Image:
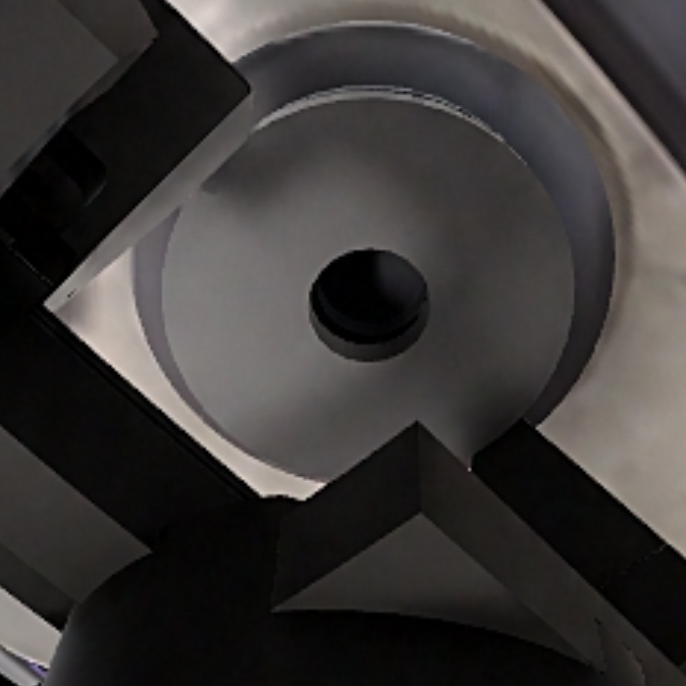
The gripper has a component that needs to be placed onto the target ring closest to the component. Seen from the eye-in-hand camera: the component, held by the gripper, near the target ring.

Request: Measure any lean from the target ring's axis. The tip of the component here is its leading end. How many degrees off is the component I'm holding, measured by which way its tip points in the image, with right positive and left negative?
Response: -3°

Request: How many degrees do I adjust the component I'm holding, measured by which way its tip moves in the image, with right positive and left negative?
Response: 3°

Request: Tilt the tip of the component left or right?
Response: Right

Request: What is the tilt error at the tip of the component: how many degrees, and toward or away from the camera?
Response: 4° toward the camera

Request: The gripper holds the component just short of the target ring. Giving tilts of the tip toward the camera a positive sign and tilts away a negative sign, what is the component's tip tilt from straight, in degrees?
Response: +4°
